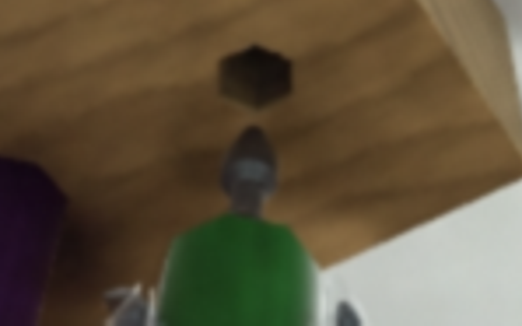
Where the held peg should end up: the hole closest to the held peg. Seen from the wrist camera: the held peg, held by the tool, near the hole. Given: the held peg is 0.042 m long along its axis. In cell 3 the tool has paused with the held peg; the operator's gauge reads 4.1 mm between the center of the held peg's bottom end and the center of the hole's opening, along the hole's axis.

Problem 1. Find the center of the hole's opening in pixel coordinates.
(255, 79)
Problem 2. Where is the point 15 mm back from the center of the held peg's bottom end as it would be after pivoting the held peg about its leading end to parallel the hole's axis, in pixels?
(245, 263)
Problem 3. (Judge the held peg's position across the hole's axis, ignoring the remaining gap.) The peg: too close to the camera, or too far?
Too far
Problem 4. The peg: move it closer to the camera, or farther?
Closer
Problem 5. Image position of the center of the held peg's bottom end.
(253, 131)
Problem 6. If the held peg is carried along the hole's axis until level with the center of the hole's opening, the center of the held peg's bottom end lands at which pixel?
(255, 100)
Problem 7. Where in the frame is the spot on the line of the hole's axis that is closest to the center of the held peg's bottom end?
(253, 110)
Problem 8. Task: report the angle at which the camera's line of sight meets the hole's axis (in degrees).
37.6°
